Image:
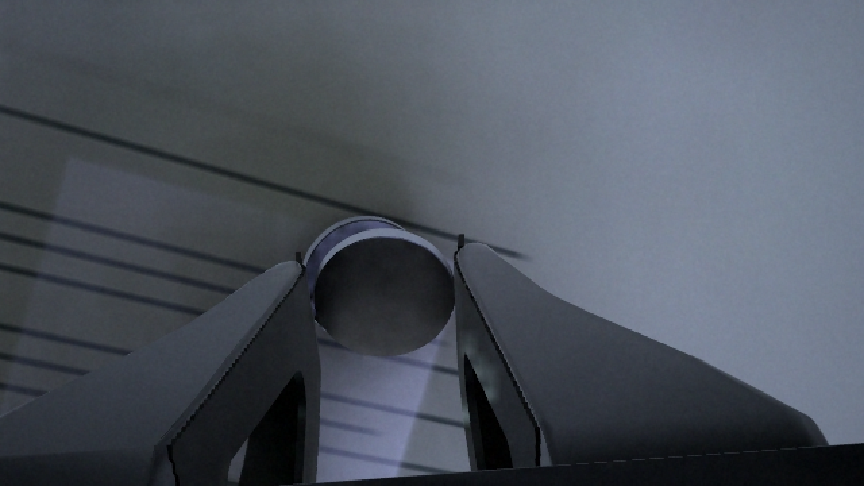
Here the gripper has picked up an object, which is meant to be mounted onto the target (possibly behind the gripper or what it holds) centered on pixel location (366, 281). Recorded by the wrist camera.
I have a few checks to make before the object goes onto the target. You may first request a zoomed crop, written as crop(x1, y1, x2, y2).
crop(260, 180, 510, 430)
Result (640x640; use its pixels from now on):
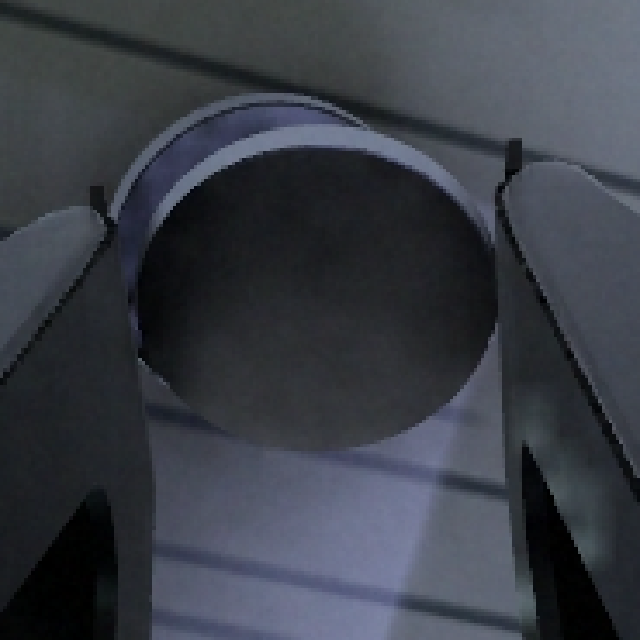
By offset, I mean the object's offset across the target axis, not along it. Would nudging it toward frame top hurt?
Yes
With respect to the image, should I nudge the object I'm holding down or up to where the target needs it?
down
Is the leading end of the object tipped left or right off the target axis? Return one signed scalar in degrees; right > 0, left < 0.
12
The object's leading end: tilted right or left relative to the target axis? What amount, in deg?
right, 12°
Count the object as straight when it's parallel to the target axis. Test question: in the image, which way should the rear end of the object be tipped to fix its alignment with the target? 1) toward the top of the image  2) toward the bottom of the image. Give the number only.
1
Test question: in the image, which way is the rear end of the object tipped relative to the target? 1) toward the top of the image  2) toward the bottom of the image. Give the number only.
2
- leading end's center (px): (317, 274)
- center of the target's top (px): (271, 260)
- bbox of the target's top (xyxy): [107, 99, 429, 418]
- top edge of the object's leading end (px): (316, 116)
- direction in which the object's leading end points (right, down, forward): [-0.06, -0.47, 0.88]
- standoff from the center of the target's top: 12 mm
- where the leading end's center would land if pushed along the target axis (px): (270, 222)
